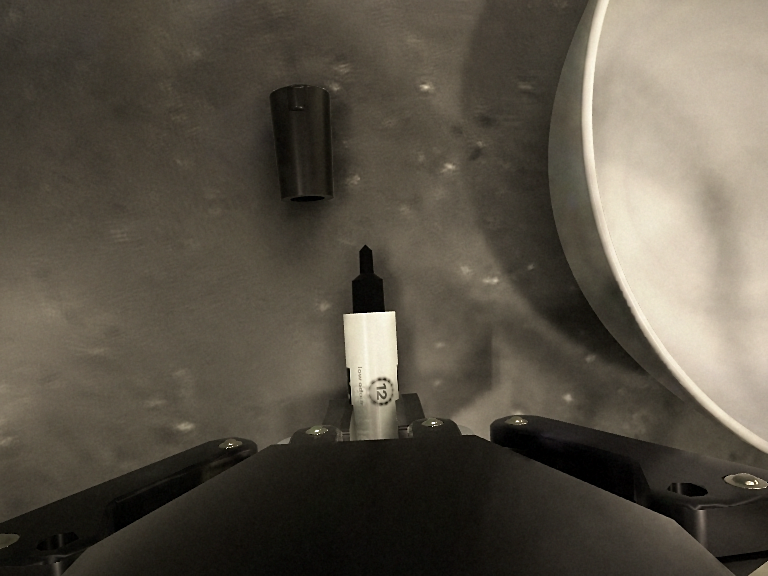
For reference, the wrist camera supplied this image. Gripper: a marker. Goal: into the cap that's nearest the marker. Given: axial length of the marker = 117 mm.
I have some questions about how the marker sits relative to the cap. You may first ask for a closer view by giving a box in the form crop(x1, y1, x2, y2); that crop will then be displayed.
crop(260, 160, 470, 370)
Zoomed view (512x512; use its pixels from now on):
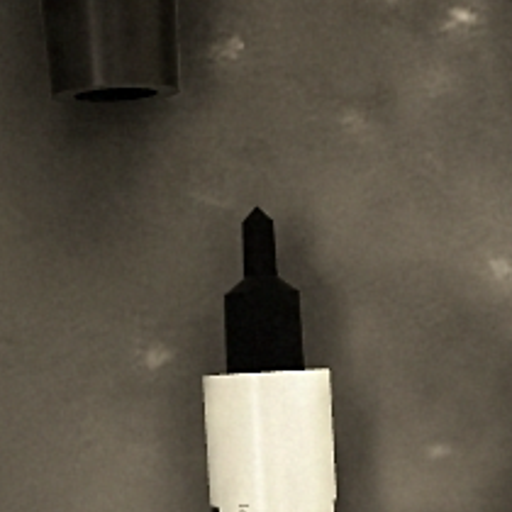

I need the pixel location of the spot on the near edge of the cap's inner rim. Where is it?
(113, 88)

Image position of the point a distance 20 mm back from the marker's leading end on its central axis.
(265, 364)

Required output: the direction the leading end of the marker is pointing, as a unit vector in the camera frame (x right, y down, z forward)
[-0.06, -1.00, 0.05]

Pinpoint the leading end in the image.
(256, 205)

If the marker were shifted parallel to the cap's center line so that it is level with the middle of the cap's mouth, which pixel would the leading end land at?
(247, 85)

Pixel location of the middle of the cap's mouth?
(115, 94)

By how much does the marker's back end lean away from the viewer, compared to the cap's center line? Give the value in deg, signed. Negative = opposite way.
-3
